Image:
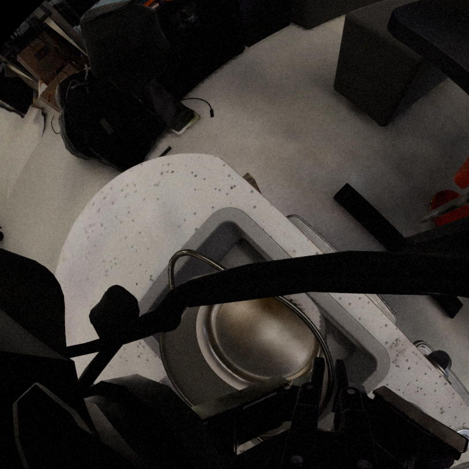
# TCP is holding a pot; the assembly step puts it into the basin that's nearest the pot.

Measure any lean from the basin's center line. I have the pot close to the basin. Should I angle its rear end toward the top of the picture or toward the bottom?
Top
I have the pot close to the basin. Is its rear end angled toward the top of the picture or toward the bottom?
Bottom
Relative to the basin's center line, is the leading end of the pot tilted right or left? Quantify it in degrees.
9° right
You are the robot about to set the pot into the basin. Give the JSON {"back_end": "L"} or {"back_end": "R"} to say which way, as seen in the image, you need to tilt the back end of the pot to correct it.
{"back_end": "R"}
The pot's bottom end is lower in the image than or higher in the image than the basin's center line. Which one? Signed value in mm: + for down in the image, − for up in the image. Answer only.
-21
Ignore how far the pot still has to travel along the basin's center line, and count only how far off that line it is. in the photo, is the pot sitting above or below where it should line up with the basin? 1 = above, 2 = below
1
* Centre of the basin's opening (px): (252, 347)
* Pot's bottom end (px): (262, 335)
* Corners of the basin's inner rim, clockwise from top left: (227, 214), (383, 364), (279, 453), (138, 320)
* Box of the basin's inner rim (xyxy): [138, 214, 383, 453]
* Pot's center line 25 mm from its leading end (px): (253, 348)
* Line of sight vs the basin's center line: 20°
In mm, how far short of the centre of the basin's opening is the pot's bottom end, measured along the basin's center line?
Unclear from this far: roughly 9 to 36 mm. A closer look would settle it.
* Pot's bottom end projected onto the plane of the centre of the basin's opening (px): (266, 328)
